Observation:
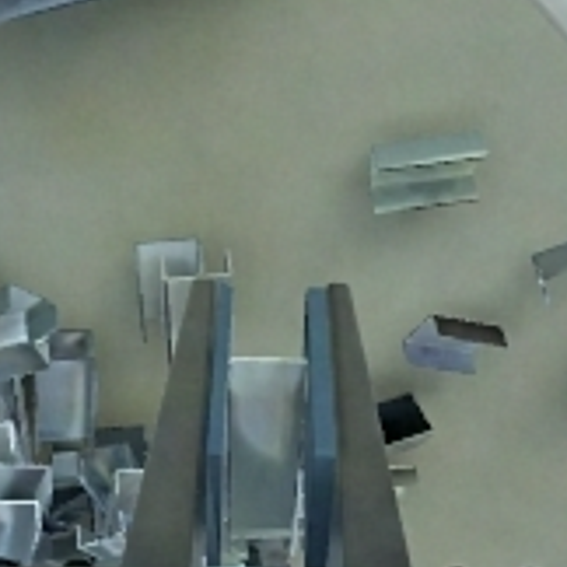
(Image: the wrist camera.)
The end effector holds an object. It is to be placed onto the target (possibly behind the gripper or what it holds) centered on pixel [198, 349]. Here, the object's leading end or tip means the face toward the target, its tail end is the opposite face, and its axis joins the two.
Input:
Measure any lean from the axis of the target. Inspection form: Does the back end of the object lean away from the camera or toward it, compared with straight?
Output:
The back end leans 8° toward the camera.
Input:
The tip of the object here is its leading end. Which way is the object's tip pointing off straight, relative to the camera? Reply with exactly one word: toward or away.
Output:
away
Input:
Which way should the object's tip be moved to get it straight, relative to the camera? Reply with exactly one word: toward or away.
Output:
toward
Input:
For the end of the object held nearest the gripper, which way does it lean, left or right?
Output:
left
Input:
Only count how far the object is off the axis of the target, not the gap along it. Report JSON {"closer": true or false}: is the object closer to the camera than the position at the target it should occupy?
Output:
{"closer": true}
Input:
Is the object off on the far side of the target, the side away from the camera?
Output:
No
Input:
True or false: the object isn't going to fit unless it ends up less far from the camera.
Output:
False
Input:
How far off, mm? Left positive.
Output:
-9.1 mm
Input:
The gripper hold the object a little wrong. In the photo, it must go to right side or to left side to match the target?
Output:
Left side
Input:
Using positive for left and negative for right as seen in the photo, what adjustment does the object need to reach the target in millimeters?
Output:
+9.1 mm
